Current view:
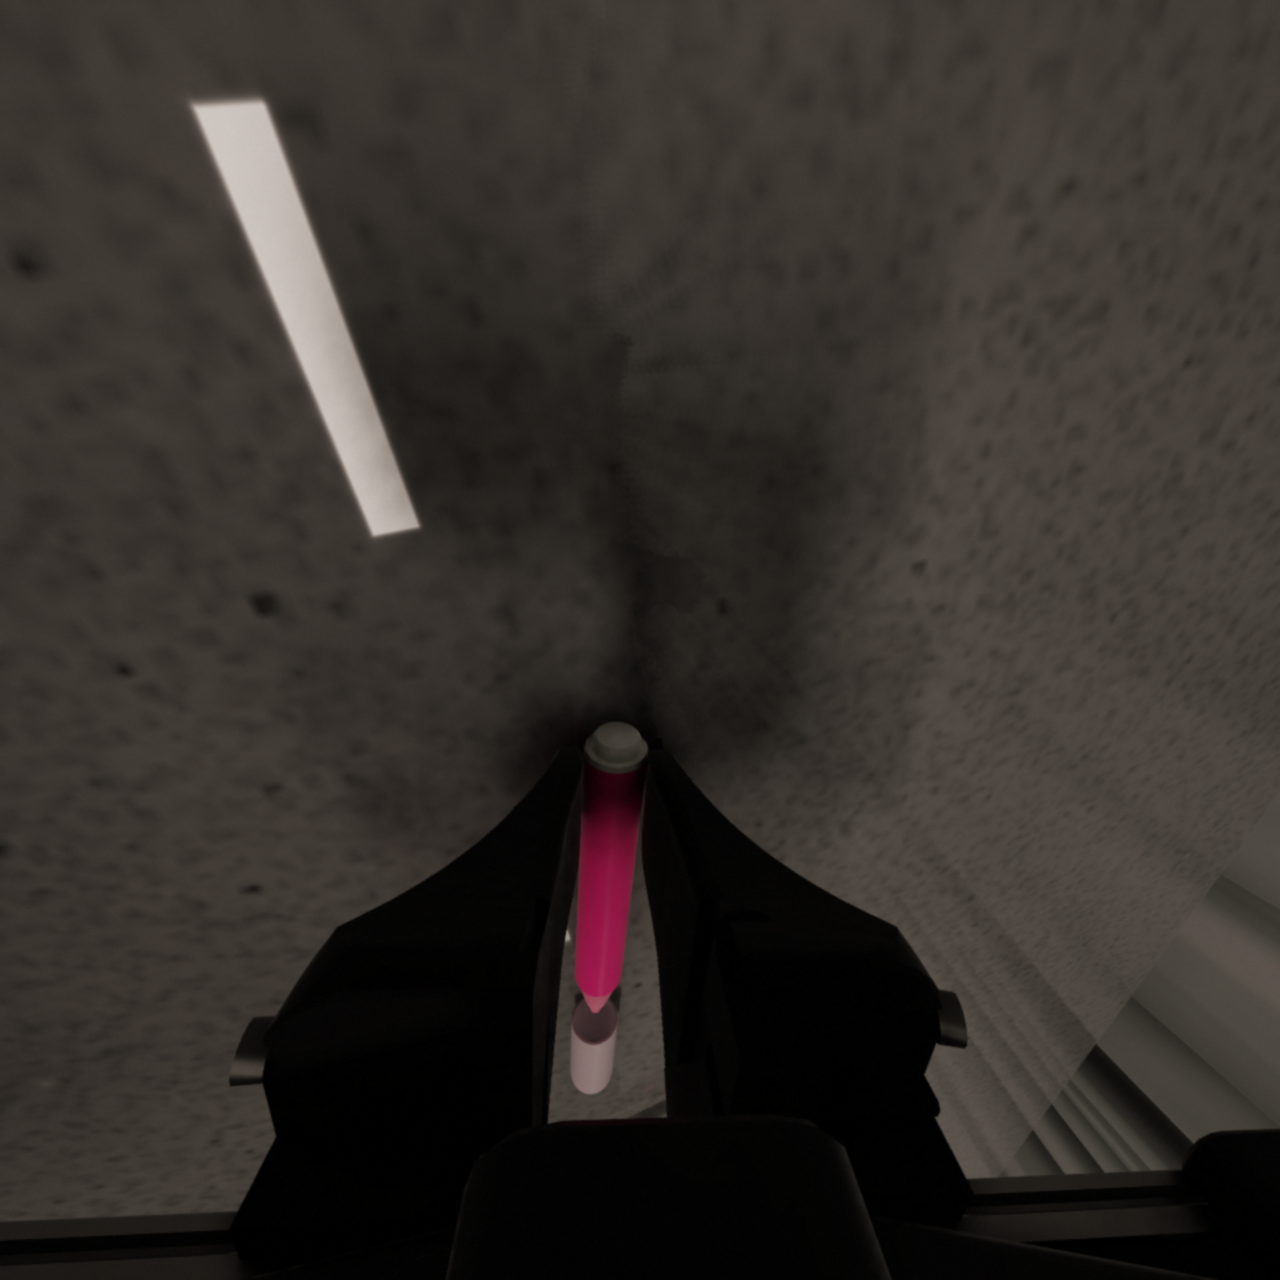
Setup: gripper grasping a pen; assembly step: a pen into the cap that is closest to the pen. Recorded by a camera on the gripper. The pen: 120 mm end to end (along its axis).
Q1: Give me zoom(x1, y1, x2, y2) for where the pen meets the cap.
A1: zoom(530, 940, 660, 1070)
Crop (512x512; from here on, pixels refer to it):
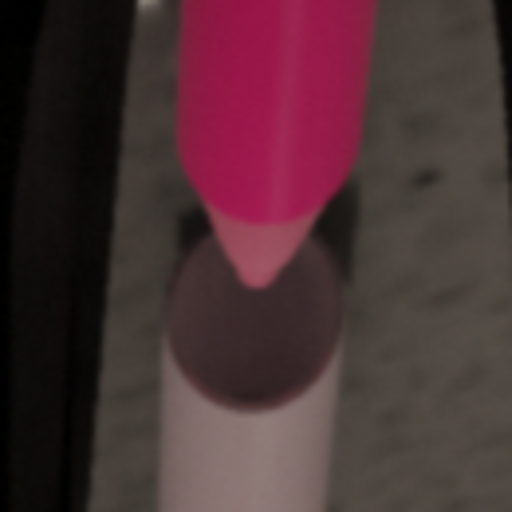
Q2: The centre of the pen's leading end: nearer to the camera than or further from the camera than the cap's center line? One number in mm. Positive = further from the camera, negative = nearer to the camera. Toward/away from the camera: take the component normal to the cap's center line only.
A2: 2
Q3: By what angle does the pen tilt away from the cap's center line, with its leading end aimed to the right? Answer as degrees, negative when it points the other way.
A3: 0
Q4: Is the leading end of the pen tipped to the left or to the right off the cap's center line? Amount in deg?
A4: 0°
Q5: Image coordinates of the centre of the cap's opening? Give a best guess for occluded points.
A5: (255, 305)
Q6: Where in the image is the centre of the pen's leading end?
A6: (257, 271)
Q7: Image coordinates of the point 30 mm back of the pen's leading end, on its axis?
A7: (273, 70)
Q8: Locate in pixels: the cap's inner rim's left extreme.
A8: (173, 302)
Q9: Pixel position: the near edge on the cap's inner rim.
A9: (249, 403)
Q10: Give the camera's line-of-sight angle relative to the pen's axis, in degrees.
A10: 26°
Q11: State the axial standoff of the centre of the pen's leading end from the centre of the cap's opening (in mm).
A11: 1 mm
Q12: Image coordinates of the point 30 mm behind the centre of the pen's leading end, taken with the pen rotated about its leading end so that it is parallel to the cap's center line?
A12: (270, 70)
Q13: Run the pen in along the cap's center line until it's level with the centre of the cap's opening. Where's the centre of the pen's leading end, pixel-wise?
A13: (256, 279)
